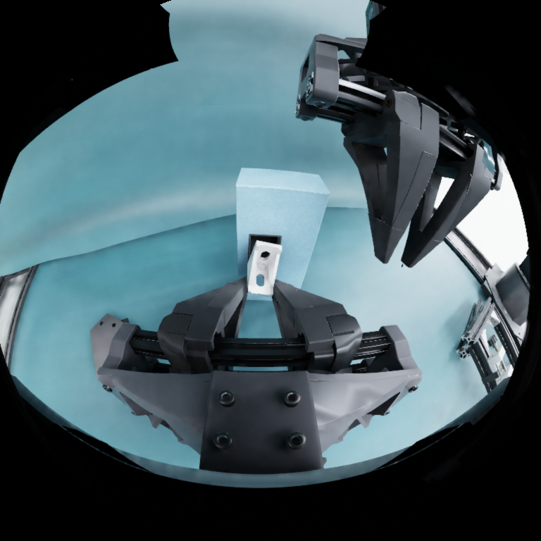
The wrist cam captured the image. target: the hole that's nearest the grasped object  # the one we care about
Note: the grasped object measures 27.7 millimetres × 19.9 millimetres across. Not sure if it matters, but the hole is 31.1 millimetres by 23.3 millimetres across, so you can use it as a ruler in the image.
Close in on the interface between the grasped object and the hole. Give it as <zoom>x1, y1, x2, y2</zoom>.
<zoom>210, 210, 310, 310</zoom>
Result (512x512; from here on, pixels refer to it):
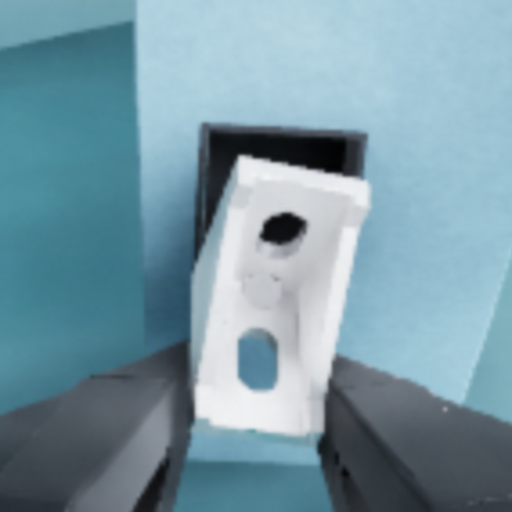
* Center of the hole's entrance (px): (276, 214)
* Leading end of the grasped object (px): (277, 228)
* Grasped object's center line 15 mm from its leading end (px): (277, 314)
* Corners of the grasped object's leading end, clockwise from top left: (233, 154), (372, 180), (314, 291), (192, 272)
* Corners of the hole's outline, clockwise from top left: (202, 130), (364, 139), (340, 287), (199, 280)
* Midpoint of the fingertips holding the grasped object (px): (253, 372)
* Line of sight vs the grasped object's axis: 51 degrees
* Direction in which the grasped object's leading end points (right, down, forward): [-0.02, -0.83, 0.56]
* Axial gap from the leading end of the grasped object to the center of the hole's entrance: 5.9 mm
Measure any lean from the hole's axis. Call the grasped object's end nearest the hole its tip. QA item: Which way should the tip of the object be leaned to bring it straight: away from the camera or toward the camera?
The tip should be leaned 8° away from the camera.
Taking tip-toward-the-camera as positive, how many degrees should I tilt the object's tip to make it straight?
-8 degrees
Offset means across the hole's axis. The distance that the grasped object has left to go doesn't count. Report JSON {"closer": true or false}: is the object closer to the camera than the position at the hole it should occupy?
{"closer": true}
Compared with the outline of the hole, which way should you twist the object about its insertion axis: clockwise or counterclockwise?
Twist it counterclockwise.
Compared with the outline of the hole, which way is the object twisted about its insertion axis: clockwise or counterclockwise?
It's twisted clockwise.
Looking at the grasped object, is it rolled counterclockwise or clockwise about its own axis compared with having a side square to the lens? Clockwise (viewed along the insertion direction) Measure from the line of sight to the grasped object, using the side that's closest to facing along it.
Clockwise
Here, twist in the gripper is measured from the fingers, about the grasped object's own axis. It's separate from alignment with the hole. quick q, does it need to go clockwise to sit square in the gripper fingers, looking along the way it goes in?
no
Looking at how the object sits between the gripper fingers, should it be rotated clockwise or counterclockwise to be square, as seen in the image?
Counterclockwise
